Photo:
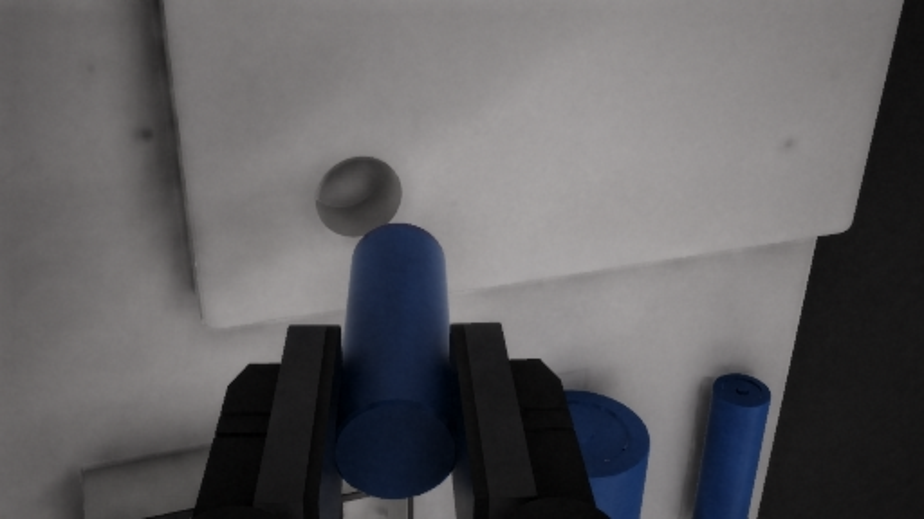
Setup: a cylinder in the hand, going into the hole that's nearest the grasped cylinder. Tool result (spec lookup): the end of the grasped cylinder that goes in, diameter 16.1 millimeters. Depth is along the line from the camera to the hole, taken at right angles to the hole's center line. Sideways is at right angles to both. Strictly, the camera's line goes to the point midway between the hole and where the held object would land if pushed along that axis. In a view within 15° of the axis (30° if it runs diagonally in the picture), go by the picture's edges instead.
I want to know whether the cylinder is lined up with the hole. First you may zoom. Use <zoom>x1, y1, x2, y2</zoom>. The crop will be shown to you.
<zoom>190, 119, 590, 519</zoom>
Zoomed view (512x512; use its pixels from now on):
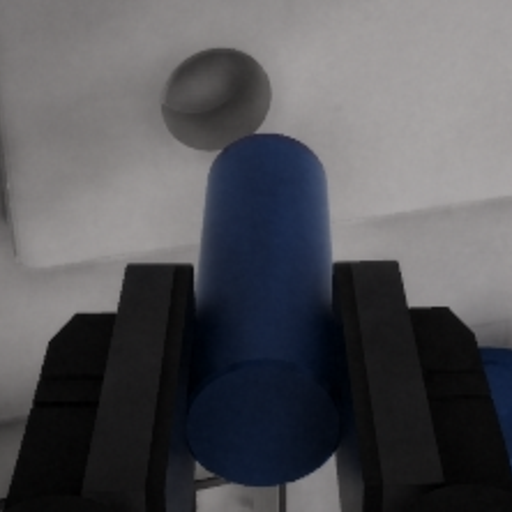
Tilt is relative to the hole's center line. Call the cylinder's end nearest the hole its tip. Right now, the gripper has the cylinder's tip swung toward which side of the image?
Right
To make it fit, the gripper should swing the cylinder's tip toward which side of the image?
Left
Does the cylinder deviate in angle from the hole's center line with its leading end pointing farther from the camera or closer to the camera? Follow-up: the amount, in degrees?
farther, 7°
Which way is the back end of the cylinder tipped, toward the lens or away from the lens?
Toward the lens
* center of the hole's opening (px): (217, 100)
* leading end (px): (267, 185)
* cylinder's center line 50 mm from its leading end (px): (269, 423)
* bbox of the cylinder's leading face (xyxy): [206, 130, 327, 236]
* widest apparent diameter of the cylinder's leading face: 121 px
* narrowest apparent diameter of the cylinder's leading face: 105 px
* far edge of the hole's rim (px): (241, 143)
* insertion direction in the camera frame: [-0.32, -0.46, 0.83]
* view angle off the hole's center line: 28°
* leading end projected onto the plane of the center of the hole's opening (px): (219, 101)
